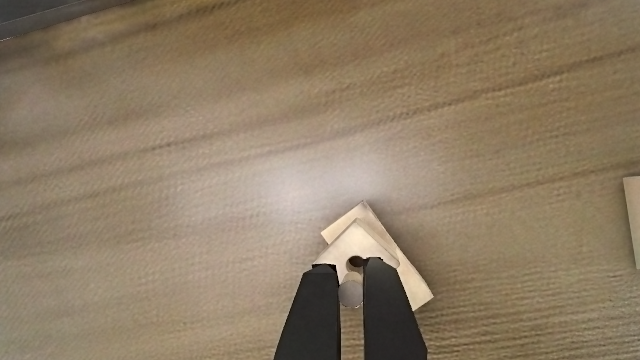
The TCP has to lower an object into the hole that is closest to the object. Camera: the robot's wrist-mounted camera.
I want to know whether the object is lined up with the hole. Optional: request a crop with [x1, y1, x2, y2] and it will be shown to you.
[310, 230, 410, 330]
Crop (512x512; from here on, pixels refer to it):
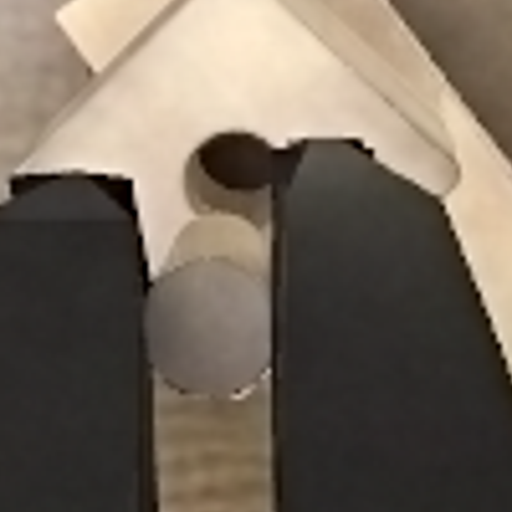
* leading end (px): (219,265)
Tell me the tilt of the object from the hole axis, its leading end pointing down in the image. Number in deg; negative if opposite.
9
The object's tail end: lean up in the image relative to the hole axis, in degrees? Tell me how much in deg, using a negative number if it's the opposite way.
9
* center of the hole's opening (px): (236,183)
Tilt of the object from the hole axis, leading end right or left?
left
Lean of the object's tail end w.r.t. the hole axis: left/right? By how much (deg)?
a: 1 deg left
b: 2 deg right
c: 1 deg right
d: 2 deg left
b
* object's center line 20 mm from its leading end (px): (215,287)
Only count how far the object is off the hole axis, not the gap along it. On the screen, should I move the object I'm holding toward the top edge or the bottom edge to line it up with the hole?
top
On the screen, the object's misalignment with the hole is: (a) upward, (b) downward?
(b) downward
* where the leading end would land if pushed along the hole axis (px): (221,253)
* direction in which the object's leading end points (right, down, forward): [0.10, 0.17, 0.98]
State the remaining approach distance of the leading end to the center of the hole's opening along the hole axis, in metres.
Hard to tell when looking along the axis: roughly 0.0010 to 0.0210 m. A look from the side would help.
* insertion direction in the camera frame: [0.12, 0.01, 0.99]
